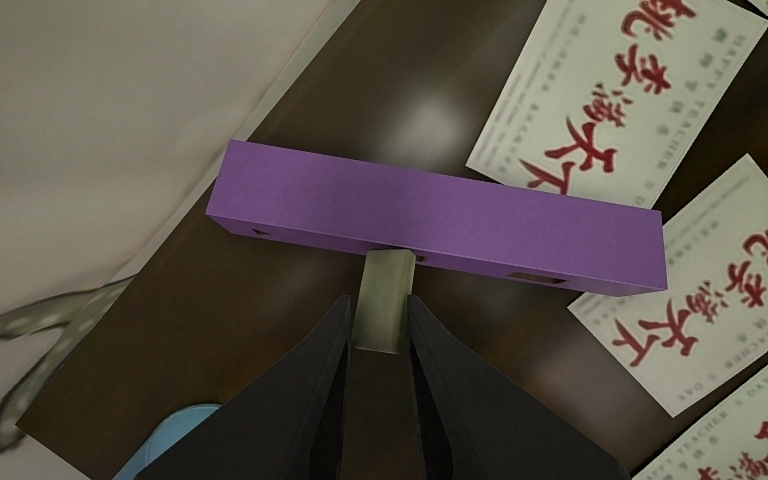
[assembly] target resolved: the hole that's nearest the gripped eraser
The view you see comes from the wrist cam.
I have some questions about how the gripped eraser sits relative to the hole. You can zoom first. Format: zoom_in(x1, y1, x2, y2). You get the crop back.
zoom_in(320, 190, 500, 370)
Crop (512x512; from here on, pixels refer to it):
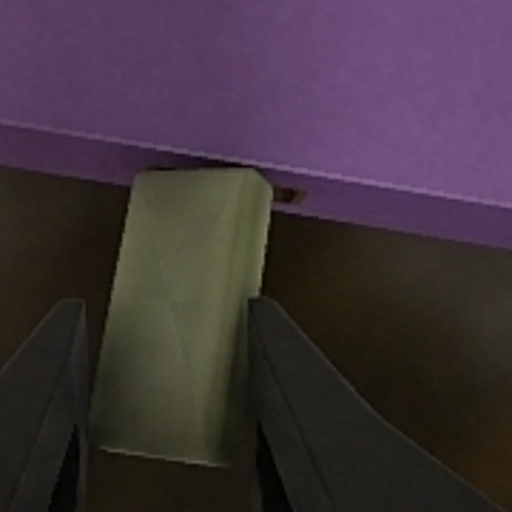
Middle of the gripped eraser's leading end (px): [203, 176]
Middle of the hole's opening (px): [225, 186]
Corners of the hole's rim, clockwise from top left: [156, 166], [300, 190], [289, 204], [154, 182]
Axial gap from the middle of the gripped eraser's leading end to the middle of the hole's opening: 1.4 mm
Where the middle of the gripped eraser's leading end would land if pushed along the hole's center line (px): [205, 166]
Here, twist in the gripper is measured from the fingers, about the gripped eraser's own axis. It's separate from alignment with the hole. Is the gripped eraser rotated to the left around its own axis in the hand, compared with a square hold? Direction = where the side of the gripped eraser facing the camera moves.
Yes
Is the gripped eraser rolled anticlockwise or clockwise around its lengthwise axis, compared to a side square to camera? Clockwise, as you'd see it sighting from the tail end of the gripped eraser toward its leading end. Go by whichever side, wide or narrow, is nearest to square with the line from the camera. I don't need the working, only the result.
Anticlockwise
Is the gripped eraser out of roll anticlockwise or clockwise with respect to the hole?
Anticlockwise
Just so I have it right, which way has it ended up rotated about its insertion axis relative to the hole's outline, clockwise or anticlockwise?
Anticlockwise
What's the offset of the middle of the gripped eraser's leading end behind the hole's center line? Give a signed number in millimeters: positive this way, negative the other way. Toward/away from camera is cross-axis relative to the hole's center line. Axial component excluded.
-9.1
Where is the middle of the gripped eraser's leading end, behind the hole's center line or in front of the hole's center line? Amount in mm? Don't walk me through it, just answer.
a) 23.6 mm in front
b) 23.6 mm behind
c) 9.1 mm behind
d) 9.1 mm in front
d
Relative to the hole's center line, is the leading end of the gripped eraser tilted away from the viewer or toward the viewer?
Away
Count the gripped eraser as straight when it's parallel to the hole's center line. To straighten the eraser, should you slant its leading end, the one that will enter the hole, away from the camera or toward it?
toward
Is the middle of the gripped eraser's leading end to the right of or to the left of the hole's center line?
Left
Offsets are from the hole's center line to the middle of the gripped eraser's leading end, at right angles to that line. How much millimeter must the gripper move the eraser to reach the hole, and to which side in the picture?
3.1 mm to the right
